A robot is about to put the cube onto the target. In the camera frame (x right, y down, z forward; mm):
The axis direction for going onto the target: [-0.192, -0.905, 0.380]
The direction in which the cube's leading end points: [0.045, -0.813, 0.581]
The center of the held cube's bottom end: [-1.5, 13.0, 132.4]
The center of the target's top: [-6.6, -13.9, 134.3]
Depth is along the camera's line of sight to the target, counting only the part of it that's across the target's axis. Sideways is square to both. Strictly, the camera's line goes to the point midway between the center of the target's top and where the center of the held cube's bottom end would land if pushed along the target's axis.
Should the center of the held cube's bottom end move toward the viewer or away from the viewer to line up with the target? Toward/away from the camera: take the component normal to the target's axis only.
toward
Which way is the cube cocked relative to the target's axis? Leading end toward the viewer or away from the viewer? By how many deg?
away, 14°
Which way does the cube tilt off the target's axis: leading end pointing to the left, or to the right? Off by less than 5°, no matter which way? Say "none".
right
